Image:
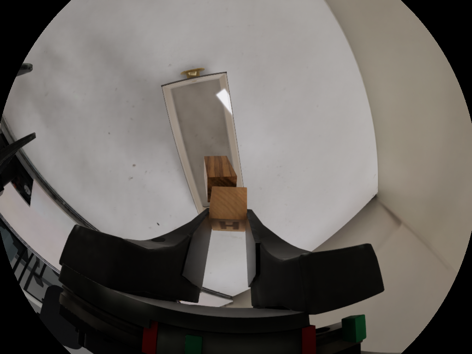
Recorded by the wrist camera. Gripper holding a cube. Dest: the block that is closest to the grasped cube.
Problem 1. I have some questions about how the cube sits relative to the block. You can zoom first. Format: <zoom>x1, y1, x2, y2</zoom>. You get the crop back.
<zoom>190, 140, 290, 240</zoom>
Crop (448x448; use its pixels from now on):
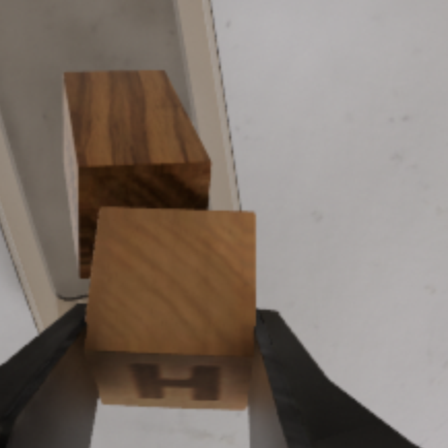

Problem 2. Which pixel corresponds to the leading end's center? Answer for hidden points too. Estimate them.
x=179, y=248

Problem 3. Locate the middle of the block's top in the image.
x=143, y=222

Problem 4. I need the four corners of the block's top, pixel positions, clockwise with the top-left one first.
x=77, y=166, x=213, y=161, x=203, y=272, x=78, y=280

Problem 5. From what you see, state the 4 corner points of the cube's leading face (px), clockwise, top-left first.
x=99, y=205, x=256, y=210, x=247, y=284, x=114, y=279

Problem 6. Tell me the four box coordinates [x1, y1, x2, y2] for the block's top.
[77, 161, 213, 280]

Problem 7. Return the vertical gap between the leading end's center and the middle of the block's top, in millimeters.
15

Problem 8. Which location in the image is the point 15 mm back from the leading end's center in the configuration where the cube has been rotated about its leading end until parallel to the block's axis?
x=194, y=291

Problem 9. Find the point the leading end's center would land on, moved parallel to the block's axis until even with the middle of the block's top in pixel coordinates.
x=166, y=210

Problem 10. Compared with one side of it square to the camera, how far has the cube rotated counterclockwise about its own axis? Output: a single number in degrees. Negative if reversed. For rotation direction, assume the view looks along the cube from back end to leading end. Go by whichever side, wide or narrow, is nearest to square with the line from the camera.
3

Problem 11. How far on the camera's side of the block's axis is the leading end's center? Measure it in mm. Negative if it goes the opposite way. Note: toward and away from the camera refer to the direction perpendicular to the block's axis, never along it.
1

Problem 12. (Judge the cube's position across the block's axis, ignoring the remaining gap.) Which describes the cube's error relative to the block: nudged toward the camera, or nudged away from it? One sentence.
It's nudged toward the camera.

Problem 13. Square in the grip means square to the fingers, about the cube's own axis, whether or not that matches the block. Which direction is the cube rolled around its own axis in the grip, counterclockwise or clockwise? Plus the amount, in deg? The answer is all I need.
1° counterclockwise

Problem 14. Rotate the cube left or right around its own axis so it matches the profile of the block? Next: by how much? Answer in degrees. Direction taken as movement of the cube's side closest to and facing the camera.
7° right

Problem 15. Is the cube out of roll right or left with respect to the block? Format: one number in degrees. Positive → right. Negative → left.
-7

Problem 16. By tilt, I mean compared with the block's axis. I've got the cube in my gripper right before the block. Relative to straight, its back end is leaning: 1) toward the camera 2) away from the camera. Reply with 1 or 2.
2

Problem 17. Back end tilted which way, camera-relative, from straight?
Away from the camera.

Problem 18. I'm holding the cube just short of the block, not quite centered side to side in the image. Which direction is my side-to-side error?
Rightward.
